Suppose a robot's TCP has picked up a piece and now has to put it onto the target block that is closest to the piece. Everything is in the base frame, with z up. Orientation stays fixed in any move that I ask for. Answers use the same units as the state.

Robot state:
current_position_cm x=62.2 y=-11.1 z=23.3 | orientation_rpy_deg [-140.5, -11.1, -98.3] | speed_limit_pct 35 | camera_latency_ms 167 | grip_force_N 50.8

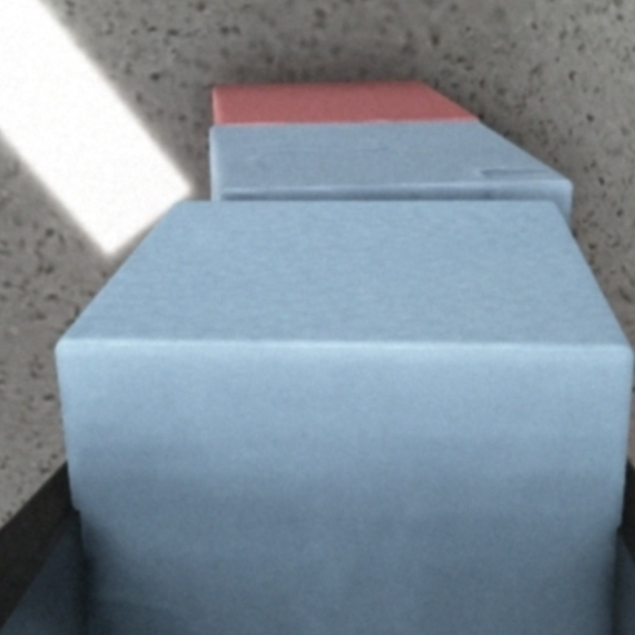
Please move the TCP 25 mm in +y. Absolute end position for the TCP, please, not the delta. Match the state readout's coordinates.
x=62.2 y=-8.6 z=23.3
